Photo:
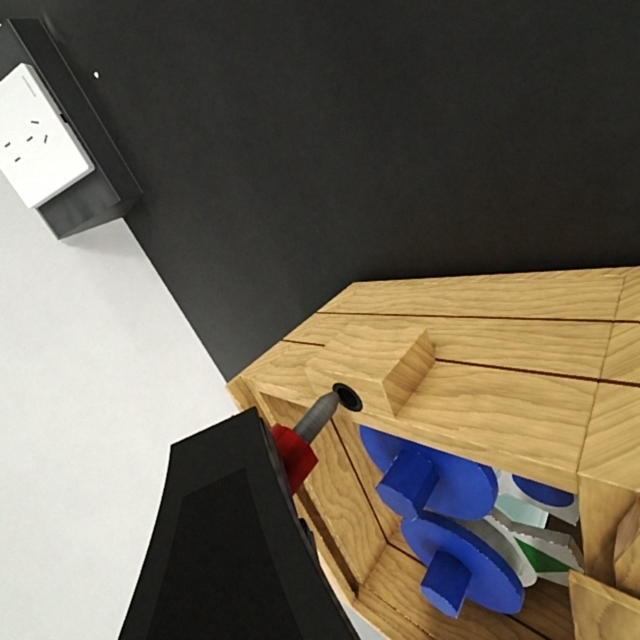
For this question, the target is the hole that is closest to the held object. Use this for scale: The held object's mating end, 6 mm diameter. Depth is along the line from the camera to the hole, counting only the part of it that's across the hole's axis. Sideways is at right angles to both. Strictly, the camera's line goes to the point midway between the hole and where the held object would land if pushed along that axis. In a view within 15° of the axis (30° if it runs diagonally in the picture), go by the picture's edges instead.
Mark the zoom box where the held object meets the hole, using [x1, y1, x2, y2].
[240, 310, 390, 460]
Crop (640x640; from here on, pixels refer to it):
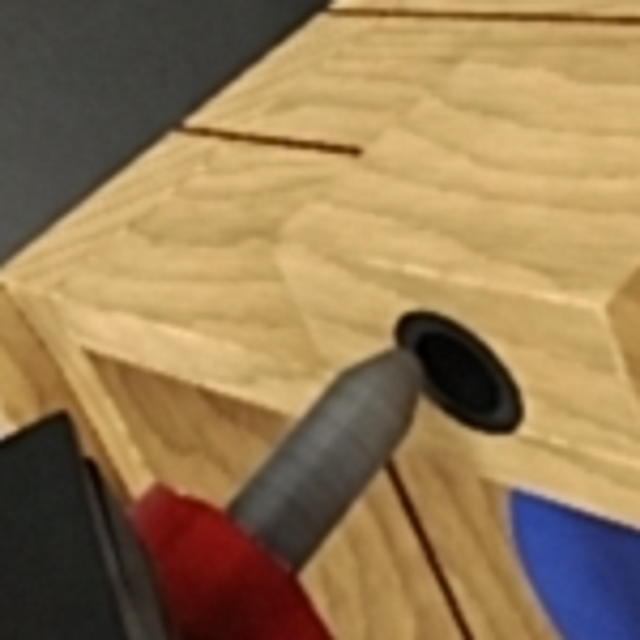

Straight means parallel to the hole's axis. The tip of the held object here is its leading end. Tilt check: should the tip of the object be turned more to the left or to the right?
right

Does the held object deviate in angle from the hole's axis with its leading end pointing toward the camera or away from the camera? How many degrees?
2.0° toward

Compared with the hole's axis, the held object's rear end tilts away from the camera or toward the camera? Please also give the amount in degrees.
2.0° away

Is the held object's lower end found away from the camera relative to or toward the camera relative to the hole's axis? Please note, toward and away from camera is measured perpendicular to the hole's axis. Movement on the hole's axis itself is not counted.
Toward

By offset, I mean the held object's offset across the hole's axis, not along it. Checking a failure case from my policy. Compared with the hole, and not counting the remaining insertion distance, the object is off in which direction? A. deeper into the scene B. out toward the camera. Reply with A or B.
B

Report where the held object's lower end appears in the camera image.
(408,360)

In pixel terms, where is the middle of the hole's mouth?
(457,373)

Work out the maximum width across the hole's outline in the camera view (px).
106

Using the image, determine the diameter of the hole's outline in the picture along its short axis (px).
52

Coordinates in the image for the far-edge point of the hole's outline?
(439,392)

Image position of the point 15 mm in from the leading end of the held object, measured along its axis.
(268,533)

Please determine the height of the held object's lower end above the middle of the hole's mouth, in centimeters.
0.31

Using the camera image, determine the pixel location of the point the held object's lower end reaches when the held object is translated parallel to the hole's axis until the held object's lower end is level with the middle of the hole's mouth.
(436,330)
